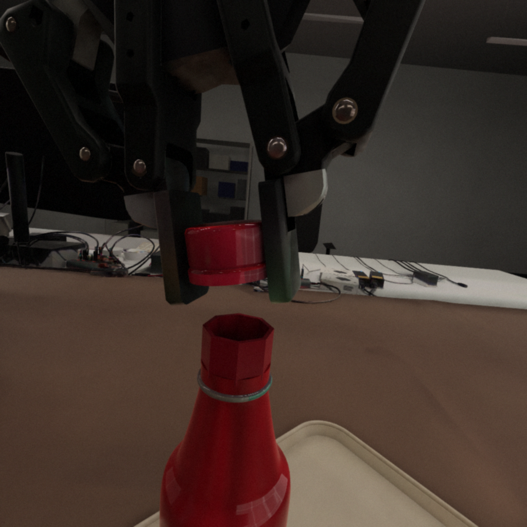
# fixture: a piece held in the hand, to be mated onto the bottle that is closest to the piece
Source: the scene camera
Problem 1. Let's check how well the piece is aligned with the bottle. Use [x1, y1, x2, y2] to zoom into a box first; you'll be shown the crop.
[120, 190, 310, 380]
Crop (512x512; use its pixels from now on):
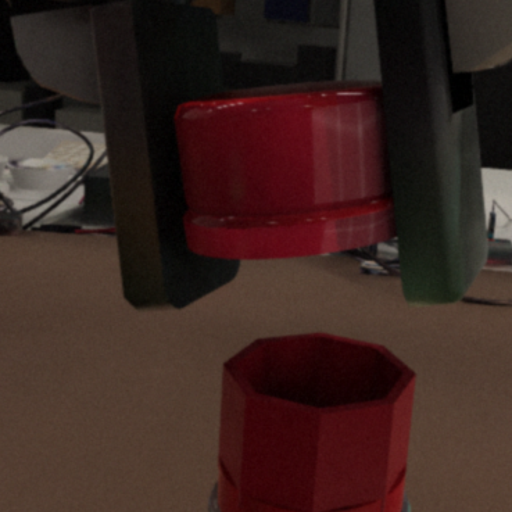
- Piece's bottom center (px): [305, 229]
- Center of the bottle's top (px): [320, 368]
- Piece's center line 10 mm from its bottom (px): [297, 150]
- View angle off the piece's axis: 79°
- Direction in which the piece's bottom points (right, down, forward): [0.09, 0.98, 0.17]
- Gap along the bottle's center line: 17.0 mm
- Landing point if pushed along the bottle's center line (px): [296, 355]

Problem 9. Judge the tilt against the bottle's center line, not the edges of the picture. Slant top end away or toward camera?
toward

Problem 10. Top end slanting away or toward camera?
away

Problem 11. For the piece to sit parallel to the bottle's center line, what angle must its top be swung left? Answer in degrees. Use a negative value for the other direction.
-10

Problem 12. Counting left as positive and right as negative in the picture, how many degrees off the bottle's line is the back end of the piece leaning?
10°

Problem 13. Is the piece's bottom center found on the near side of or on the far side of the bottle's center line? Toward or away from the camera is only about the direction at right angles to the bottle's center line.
Far side

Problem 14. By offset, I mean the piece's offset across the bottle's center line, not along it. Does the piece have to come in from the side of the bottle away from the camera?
Yes
